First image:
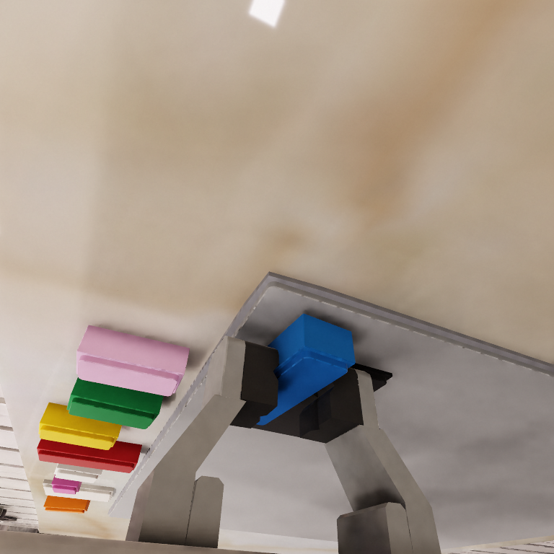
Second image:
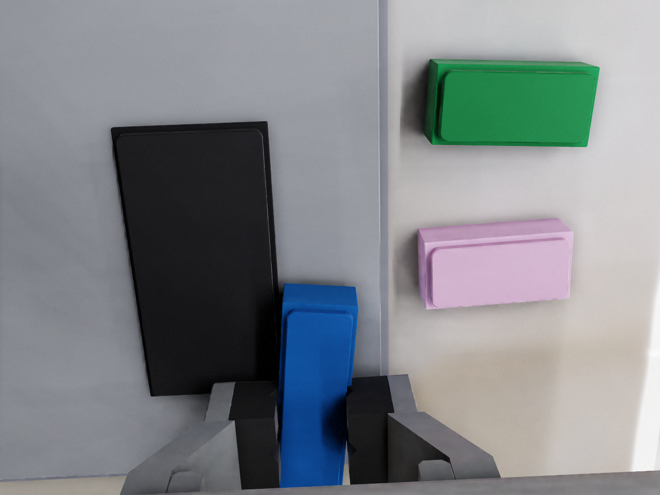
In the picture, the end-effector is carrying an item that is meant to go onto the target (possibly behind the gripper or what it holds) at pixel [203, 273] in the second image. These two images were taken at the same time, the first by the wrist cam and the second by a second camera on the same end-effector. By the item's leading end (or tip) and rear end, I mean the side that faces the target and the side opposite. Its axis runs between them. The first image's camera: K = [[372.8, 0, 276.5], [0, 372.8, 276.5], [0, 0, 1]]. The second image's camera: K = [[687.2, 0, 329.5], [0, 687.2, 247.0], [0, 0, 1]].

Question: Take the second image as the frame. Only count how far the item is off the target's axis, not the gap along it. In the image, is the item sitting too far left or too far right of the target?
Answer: Right
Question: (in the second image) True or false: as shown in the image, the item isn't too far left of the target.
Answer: True
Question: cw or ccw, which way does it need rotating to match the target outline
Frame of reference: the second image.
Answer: ccw
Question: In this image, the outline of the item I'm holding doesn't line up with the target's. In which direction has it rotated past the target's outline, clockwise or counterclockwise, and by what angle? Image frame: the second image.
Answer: Clockwise, 6°.
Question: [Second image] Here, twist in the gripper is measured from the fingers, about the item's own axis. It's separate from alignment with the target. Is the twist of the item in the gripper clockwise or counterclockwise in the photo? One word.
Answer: clockwise
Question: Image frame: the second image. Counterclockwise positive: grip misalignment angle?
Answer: -6°
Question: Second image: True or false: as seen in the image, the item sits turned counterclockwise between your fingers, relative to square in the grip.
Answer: False
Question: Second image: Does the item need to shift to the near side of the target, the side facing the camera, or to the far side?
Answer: near
